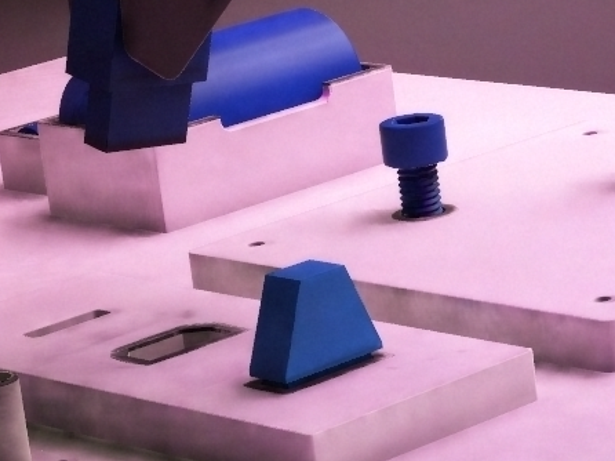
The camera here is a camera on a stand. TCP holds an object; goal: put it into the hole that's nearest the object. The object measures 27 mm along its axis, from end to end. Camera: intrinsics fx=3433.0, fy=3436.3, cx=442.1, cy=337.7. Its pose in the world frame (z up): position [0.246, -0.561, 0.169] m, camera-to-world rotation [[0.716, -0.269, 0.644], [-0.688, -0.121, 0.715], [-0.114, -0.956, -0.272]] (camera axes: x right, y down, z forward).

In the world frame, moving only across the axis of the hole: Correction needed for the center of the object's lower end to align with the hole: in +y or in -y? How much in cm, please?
-y, 0.23 cm
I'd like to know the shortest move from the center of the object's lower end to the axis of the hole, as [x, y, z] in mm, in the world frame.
[1.4, -2.3, 0.0]
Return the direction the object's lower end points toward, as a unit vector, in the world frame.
[-0.14, 0.21, -0.97]
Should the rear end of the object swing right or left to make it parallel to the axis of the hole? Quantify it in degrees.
left, 13°
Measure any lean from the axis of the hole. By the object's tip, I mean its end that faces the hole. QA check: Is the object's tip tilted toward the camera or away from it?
The tip is tilted 5° away from the camera.
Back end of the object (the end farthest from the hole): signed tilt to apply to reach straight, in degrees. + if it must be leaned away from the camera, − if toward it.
5°
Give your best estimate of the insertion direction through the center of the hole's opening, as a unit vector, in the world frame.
[0.00, 0.00, -1.00]
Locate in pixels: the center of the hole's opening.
(173, 342)
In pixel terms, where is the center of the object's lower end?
(129, 140)
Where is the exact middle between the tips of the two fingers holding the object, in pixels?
(123, 55)
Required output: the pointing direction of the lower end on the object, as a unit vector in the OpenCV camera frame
[-0.13, 0.94, 0.32]
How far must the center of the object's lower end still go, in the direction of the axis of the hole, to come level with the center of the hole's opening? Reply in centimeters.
3.54 cm
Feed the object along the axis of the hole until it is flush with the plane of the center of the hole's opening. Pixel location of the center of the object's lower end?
(158, 342)
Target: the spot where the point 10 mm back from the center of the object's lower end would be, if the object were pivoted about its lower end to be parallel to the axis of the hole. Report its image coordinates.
(121, 81)
